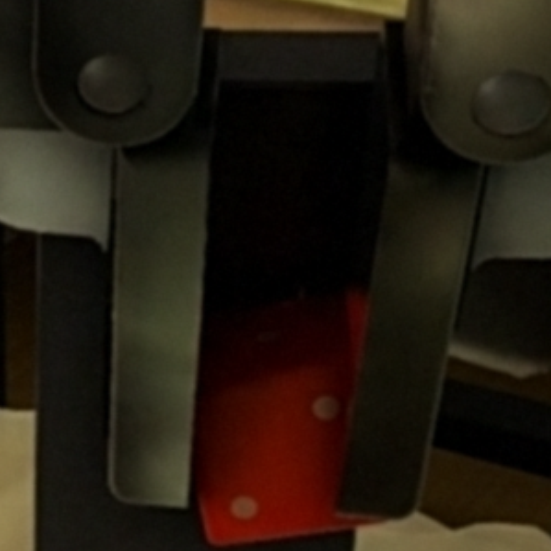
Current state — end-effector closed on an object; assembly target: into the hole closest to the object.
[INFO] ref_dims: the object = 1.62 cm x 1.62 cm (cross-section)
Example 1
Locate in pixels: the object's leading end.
(284,377)
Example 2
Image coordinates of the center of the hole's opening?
(200,360)
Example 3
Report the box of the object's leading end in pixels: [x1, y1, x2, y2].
[181, 284, 388, 465]
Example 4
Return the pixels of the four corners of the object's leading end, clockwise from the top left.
(181,314), (359,284), (388,440), (214,465)
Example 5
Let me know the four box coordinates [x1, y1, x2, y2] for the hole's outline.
[101, 269, 306, 450]
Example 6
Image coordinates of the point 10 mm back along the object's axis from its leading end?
(284,426)
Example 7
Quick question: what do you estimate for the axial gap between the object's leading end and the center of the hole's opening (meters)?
0.0042
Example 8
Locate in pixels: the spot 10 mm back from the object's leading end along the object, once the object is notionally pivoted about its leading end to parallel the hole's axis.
(287,427)
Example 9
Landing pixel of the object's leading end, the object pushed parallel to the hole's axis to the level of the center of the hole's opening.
(284,358)
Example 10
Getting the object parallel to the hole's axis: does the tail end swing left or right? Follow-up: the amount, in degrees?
1 degree right
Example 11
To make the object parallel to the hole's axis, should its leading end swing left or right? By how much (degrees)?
1 degree left
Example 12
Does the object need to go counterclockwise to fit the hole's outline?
No
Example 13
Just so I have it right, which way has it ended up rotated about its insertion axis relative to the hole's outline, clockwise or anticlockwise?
Anticlockwise
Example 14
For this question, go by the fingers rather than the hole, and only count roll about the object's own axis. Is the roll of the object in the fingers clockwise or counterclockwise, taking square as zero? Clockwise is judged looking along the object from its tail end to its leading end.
Counterclockwise
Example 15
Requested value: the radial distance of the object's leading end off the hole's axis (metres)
0.0077
